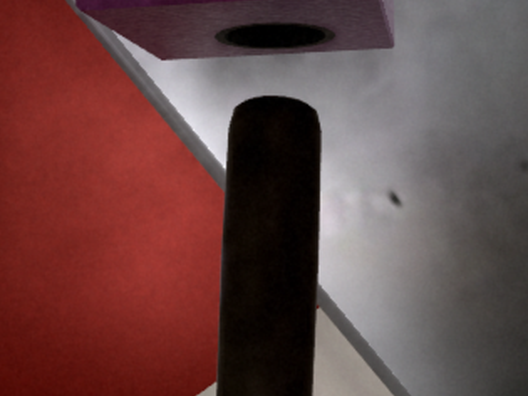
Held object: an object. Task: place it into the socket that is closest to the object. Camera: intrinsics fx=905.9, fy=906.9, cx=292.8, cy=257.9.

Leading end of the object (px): (275, 107)
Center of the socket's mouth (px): (275, 36)
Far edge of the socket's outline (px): (275, 47)
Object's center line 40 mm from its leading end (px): (266, 340)
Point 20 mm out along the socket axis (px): (277, 156)
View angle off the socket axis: 78°
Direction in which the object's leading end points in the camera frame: [0.03, -0.98, 0.17]
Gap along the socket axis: 11.4 mm
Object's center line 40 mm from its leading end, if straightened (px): (280, 339)
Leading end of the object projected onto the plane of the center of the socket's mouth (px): (274, 41)

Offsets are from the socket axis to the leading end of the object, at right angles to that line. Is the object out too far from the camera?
Yes

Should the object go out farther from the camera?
No

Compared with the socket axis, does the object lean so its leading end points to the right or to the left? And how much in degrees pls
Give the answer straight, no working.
Right, 3°

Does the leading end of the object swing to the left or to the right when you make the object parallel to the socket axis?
Left

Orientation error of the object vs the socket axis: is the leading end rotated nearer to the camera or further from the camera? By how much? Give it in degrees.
Further, 11°

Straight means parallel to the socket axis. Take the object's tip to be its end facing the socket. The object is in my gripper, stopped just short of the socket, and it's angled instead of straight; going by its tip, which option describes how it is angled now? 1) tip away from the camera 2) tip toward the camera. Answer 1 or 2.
1
